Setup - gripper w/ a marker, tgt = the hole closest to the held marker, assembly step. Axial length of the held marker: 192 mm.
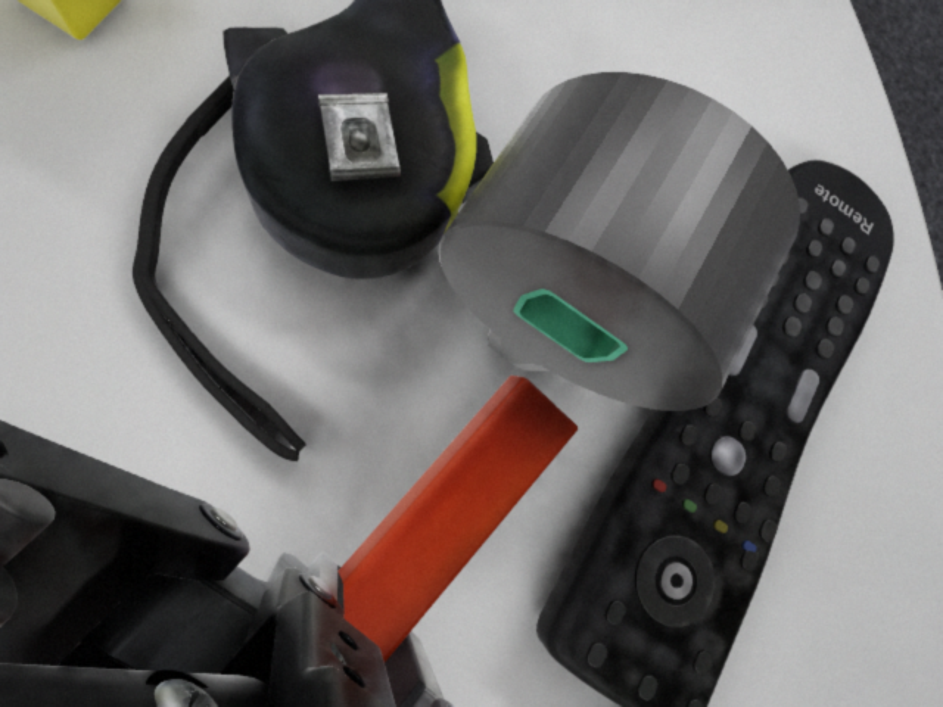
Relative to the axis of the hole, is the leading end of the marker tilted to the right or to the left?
right

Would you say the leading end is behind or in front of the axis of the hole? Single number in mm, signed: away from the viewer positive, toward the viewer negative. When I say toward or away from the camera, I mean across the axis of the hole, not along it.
4.2

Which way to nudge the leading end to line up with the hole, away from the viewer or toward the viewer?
toward

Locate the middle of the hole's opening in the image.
(566, 328)

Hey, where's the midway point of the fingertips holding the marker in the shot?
(339, 628)

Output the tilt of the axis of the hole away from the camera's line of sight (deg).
68.2°

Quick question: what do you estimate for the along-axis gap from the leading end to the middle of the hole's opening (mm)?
18.0 mm

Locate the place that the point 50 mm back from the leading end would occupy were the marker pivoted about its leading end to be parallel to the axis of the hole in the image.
(428, 596)

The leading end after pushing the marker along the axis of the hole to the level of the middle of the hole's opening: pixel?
(577, 341)

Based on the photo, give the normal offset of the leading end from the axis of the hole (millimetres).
5.6 mm
